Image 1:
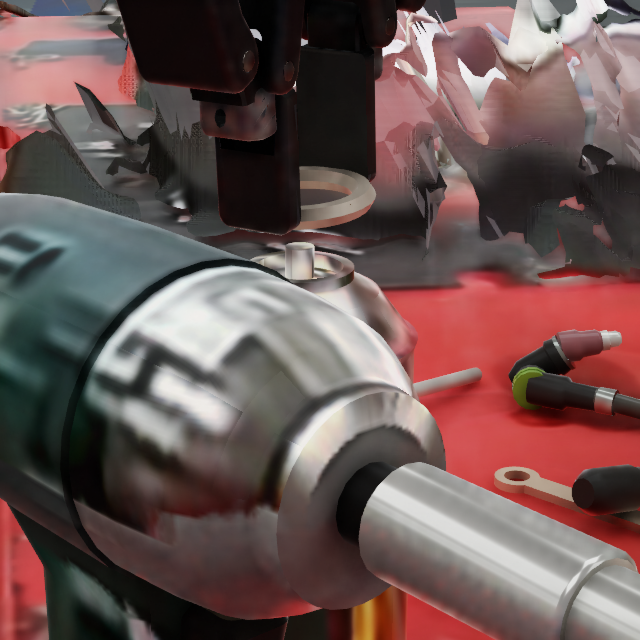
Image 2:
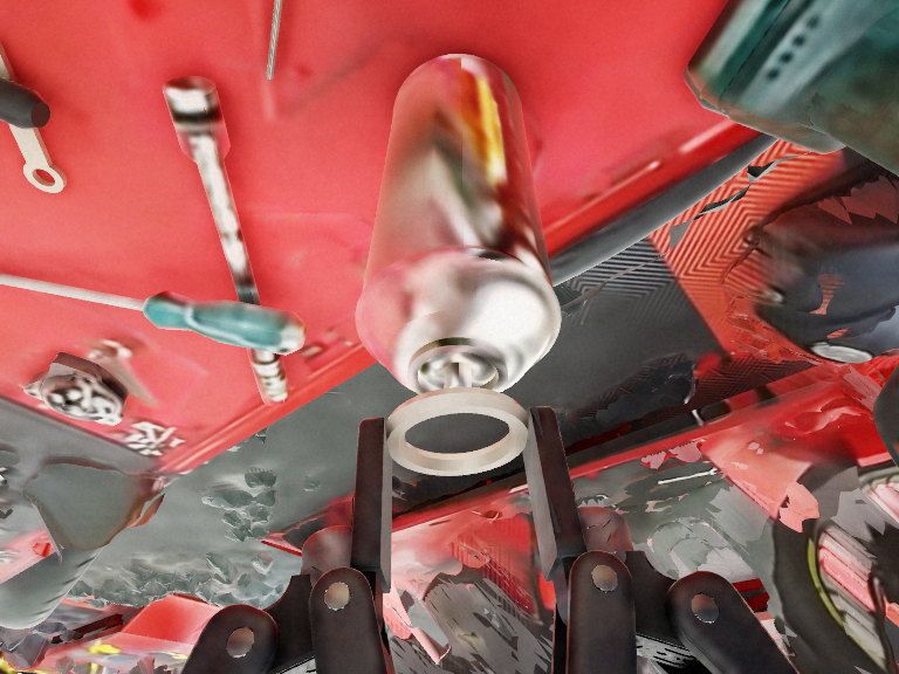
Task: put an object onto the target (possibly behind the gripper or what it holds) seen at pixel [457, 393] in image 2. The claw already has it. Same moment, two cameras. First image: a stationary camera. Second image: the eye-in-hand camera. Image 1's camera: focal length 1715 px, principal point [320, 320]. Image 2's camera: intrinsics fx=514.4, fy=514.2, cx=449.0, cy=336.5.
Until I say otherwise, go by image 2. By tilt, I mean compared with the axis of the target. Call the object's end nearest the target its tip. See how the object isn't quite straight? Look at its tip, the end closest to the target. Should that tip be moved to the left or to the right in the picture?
Right
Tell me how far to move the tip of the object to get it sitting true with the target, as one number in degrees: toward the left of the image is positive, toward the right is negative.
-4°
